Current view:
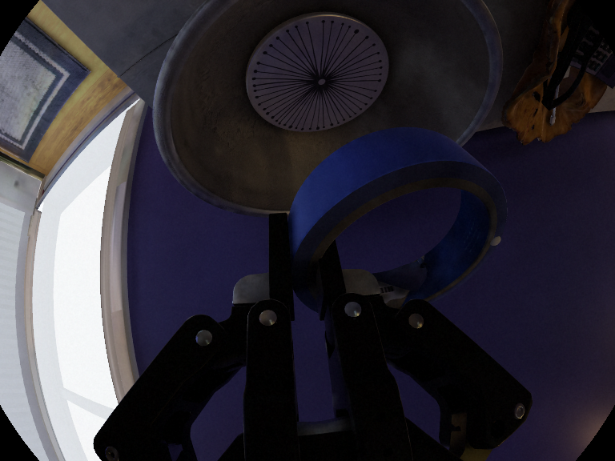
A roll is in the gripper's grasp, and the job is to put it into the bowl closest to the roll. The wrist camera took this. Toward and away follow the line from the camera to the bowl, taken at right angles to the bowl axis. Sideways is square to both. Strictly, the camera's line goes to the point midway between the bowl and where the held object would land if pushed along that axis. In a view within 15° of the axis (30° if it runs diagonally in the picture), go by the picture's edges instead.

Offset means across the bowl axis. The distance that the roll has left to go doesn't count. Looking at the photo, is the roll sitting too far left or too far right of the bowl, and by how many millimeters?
Too far right, 1.9 mm
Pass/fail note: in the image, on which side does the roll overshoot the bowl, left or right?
Right
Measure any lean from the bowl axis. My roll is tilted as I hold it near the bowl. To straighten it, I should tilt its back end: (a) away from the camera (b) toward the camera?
a
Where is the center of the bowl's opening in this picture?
(352, 138)
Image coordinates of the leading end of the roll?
(391, 225)
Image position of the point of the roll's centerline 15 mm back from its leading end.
(402, 249)
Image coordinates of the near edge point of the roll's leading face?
(352, 139)
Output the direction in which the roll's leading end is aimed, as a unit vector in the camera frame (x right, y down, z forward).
[-0.09, -0.70, 0.71]
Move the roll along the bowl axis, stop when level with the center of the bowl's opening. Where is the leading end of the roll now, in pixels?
(355, 137)
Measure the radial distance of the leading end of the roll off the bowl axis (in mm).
1.9
